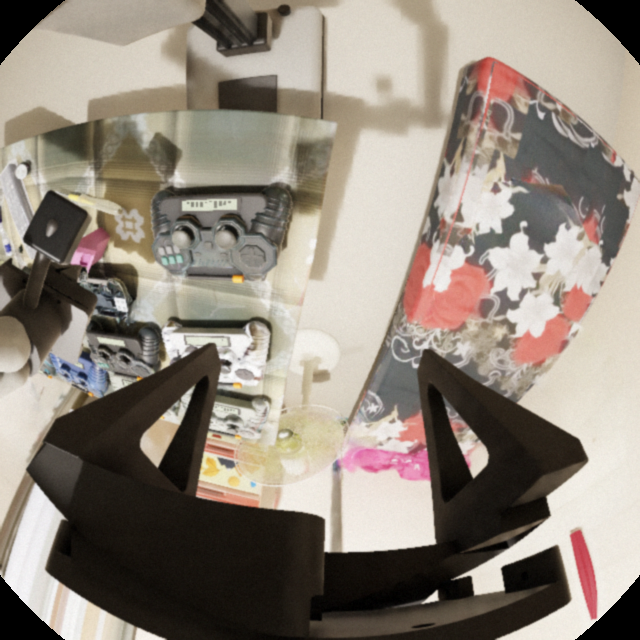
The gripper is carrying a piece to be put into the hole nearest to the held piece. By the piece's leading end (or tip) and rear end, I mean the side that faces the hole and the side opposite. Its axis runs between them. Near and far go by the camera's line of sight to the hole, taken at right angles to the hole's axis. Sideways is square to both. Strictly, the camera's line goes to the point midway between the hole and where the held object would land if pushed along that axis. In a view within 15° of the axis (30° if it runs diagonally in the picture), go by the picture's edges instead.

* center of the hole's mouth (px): [85, 259]
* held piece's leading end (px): [83, 272]
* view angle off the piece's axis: 24°
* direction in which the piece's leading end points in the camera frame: [-0.50, -0.48, 0.72]
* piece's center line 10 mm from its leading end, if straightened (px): [83, 278]
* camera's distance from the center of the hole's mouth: 39.9 cm
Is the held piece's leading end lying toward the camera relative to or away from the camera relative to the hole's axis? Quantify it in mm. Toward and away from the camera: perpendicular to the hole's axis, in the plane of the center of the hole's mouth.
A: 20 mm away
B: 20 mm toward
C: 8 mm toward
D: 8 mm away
C
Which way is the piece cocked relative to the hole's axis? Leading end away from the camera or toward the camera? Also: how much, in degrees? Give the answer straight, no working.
24° away
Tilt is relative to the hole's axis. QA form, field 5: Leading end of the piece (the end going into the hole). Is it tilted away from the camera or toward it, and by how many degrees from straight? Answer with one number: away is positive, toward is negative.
24°
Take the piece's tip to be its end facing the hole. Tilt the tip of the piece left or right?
Left
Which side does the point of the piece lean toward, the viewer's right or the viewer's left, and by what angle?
The viewer's right, 13°
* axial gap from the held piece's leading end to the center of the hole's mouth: 31 mm
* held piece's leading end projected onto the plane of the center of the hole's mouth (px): [84, 255]
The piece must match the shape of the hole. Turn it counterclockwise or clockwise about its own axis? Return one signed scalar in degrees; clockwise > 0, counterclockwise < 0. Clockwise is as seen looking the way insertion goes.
21
